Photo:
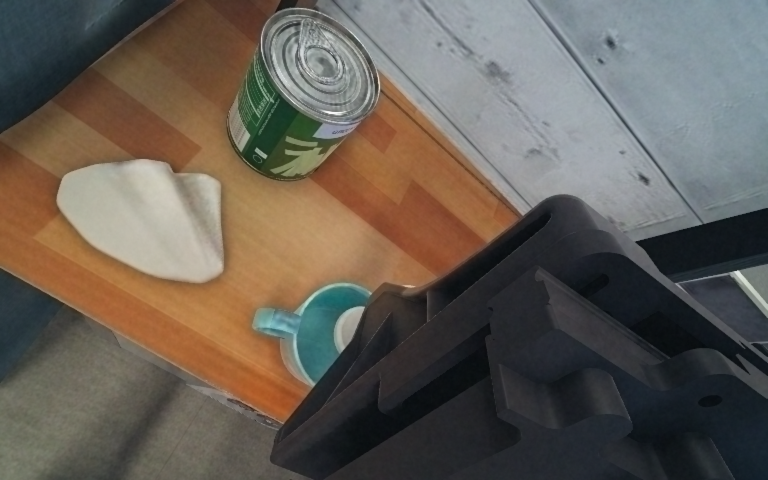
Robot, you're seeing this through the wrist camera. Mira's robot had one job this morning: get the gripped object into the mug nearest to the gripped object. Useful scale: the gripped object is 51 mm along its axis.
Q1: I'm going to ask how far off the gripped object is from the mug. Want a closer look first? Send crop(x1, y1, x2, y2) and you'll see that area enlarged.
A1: crop(280, 230, 480, 430)
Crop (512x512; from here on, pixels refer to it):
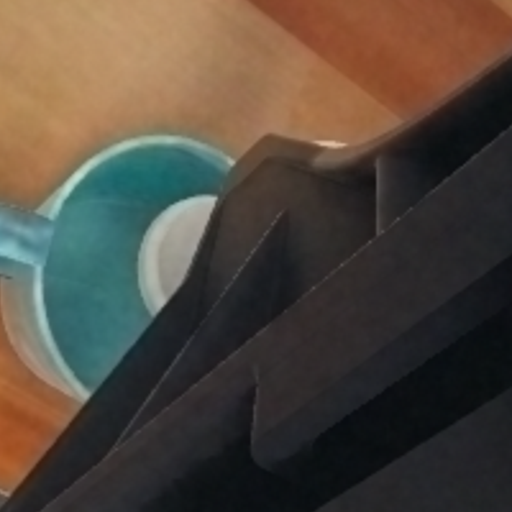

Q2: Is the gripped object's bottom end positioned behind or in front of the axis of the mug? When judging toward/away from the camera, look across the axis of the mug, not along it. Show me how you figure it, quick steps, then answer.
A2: Leading end at (202, 271), mug at (172, 276)
Gap along the axis ≈ 3.5 mm
Pushed straight in, it lands at (194, 272)
Its miss has a component of 22.0 px away from the viewer
Scale that way ≈ 4.31 px/mm
Offset = 22.0 / 4.31 = 5.1 mm
Answer: behind

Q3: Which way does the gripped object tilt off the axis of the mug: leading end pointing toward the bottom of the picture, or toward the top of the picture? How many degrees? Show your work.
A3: Leading end at (202, 271)
10 mm back along its center line: (225, 264)
If it were straight, that would be at (227, 267)
The difference has a component of 3.1 px toward the top of the picture
At about 5.21 px/mm, that's 3.1 / 5.21 = 0.6 mm
Its tail end leans asin(0.6 / 10) = 3° that way, so its leading end points toward the bottom of the picture
Answer: 3° down
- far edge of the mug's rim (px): (284, 258)
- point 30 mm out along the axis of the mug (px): (249, 264)
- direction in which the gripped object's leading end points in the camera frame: [-0.49, 0.33, 0.80]
